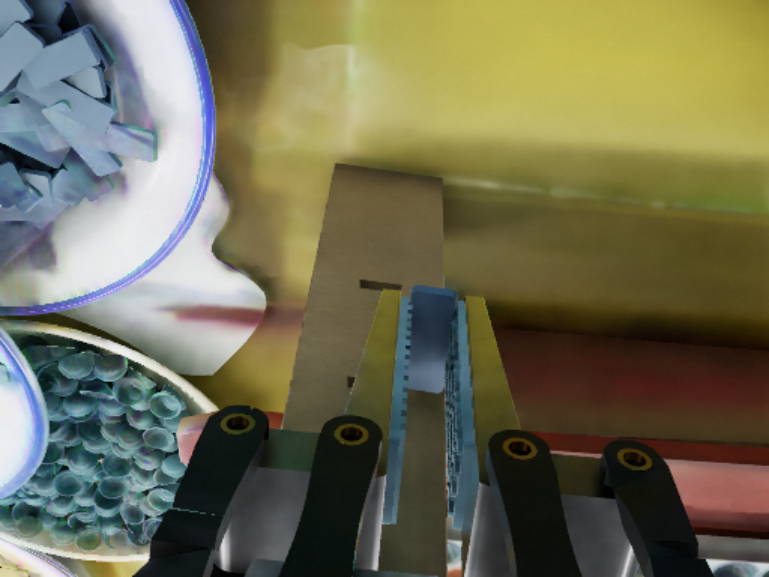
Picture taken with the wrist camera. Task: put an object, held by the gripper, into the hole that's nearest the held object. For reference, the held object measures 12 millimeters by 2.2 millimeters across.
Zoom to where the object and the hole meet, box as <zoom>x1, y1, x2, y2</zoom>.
<zoom>270, 240, 510, 480</zoom>
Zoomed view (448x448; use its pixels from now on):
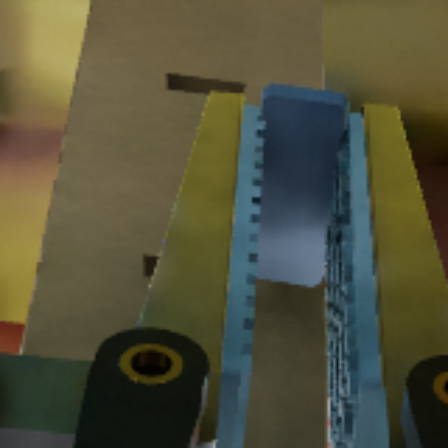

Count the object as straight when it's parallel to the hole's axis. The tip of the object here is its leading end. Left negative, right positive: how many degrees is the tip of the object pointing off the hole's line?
4°

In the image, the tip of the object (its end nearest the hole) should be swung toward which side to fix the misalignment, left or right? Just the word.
left

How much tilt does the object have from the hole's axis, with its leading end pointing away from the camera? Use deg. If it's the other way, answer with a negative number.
-1

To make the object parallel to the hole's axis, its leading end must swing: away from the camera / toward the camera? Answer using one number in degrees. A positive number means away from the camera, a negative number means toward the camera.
1

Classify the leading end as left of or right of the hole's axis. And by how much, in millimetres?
Right, 14.1 mm

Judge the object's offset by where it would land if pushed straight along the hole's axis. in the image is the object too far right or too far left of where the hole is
too far right

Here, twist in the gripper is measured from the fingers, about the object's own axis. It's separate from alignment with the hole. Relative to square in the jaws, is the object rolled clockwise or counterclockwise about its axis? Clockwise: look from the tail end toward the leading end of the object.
Clockwise

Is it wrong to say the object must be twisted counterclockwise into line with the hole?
No

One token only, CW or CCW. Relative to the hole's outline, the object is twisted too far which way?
CW

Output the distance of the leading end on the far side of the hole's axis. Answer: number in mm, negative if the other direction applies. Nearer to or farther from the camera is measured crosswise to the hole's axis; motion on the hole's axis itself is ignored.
-5.4

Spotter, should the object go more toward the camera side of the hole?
No
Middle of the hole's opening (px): [188, 271]
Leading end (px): [282, 278]
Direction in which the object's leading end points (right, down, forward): [-0.06, 0.80, 0.60]
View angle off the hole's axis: 45°
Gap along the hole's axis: 7.7 mm
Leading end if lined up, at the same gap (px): [194, 235]
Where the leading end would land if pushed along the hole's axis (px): [274, 314]
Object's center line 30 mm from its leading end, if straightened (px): [317, 122]
